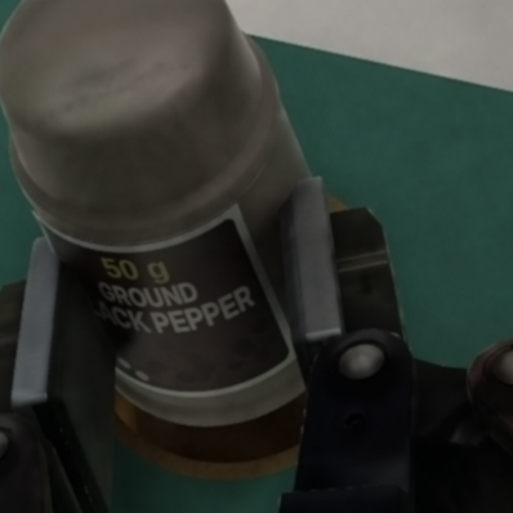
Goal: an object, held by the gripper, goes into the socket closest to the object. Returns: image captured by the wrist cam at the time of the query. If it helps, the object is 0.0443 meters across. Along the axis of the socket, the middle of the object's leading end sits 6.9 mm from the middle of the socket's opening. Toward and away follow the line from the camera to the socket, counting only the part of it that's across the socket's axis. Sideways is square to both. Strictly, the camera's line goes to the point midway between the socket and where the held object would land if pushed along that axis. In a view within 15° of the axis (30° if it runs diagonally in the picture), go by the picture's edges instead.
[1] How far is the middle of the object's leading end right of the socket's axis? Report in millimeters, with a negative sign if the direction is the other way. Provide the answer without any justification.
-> -0.6
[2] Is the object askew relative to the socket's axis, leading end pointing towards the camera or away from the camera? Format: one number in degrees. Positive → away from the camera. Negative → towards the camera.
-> -9
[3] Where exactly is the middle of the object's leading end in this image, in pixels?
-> [222, 300]
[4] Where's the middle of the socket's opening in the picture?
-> [232, 314]
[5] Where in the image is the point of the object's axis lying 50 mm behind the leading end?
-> [146, 117]
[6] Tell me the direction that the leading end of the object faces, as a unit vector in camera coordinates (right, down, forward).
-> [0.18, 0.66, 0.73]
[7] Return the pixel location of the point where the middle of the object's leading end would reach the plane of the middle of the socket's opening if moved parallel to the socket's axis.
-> [229, 315]
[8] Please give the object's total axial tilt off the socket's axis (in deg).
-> 9°
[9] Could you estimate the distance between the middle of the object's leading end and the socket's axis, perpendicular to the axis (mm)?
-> 0.6 mm
